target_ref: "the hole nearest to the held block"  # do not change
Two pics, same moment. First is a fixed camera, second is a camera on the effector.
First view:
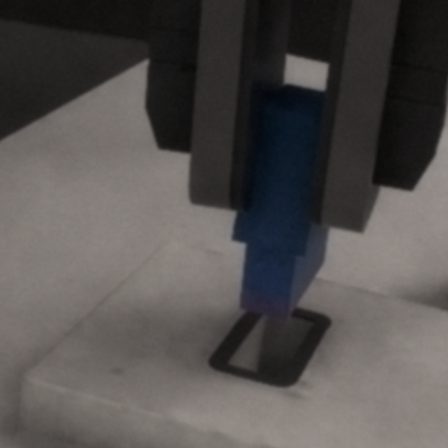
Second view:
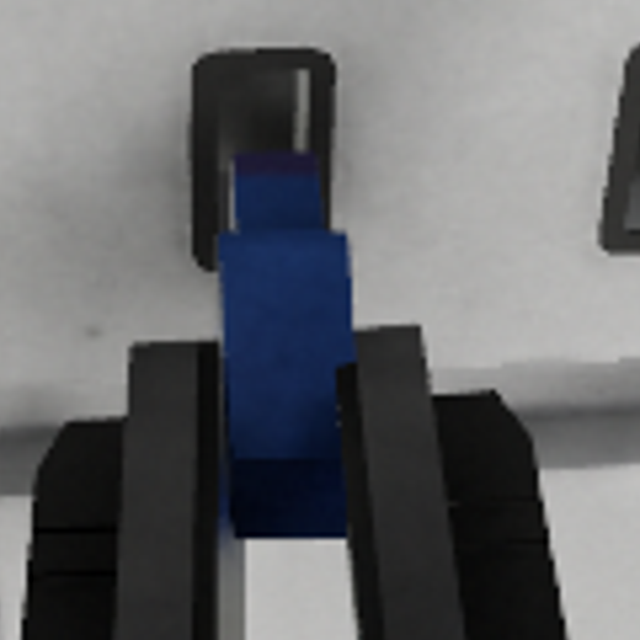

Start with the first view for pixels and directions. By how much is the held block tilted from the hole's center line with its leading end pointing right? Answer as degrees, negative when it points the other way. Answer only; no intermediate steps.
2
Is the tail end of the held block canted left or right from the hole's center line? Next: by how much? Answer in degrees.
left, 2°
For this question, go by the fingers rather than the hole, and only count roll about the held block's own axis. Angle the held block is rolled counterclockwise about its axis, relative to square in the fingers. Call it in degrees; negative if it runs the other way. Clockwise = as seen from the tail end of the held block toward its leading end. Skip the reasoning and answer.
-6
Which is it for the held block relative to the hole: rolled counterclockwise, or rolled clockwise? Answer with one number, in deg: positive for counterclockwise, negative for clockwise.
-1
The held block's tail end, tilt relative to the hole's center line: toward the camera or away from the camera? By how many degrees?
toward, 4°
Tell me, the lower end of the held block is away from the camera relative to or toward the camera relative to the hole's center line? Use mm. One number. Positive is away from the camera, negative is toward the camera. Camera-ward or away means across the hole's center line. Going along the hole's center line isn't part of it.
0
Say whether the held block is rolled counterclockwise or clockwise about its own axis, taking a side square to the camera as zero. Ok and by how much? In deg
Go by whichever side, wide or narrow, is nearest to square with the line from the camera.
clockwise, 14°
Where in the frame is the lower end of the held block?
(283,285)
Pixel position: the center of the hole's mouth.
(272,340)
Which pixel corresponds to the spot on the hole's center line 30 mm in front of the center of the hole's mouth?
(307,135)
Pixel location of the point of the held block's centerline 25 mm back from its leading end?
(306,113)
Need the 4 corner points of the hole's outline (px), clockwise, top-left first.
(266,306), (317,319), (279,378), (224,363)
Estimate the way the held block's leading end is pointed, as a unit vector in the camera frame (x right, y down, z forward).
[-0.13, 0.91, 0.38]
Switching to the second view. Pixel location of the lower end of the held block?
(270,231)
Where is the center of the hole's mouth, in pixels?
(262,165)
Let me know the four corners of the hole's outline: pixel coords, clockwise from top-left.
(216,72), (310,69), (304,250), (217,253)
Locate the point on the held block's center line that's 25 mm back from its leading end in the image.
(289,479)
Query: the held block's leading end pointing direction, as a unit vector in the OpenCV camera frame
[-0.09, -0.72, 0.69]
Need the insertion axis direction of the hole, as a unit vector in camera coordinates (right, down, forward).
[-0.11, -0.66, 0.74]
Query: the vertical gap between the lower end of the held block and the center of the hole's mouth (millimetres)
8 mm
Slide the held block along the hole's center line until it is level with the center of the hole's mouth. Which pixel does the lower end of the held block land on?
(263,164)
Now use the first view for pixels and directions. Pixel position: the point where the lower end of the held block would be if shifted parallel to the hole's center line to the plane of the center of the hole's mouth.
(274,340)
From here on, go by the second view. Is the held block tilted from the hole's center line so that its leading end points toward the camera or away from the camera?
toward
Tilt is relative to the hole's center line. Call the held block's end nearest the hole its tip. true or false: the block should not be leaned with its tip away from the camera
false
